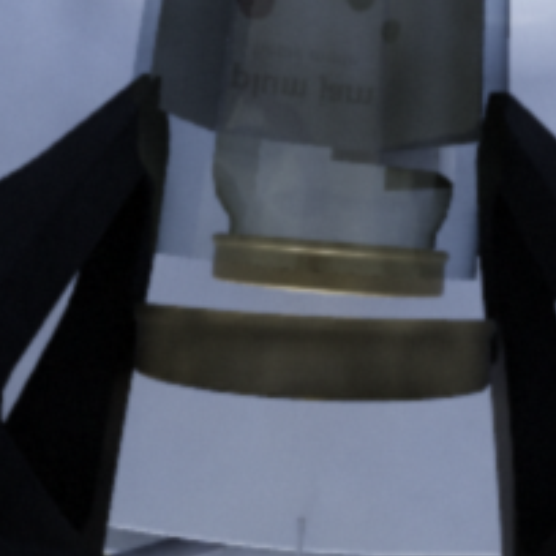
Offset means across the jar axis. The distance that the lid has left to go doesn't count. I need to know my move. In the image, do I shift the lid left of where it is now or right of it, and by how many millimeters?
Left of it, 1 mm
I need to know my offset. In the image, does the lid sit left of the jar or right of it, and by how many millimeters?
Right of it, 1 mm
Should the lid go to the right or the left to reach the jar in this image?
The left
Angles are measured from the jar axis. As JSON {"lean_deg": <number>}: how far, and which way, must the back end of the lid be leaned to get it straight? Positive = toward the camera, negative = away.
{"lean_deg": -4}
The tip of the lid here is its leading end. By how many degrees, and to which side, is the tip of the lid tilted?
2° to the left
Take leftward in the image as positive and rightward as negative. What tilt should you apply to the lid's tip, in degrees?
-2°
